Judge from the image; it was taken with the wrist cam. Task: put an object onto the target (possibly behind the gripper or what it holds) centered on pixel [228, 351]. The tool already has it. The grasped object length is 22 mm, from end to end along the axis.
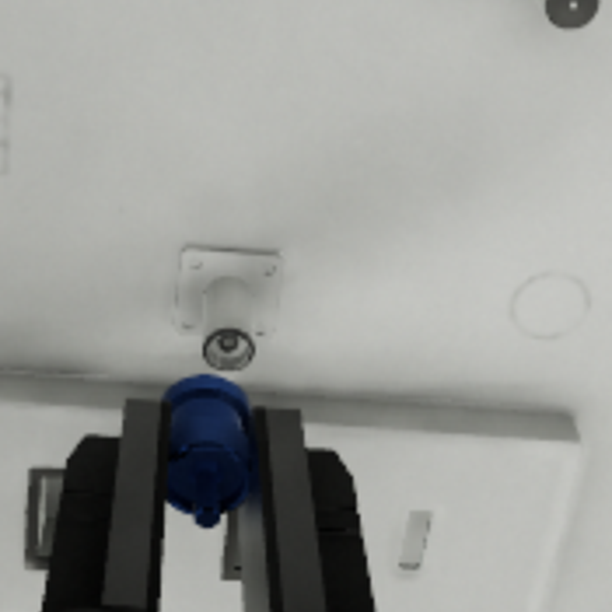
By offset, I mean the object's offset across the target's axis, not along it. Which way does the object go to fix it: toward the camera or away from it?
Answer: Toward the camera, 3.2 mm.
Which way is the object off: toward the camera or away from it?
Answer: Away from the camera, 3.2 mm.
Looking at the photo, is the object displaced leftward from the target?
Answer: Yes
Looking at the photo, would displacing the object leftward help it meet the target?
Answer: No
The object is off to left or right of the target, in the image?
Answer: Left
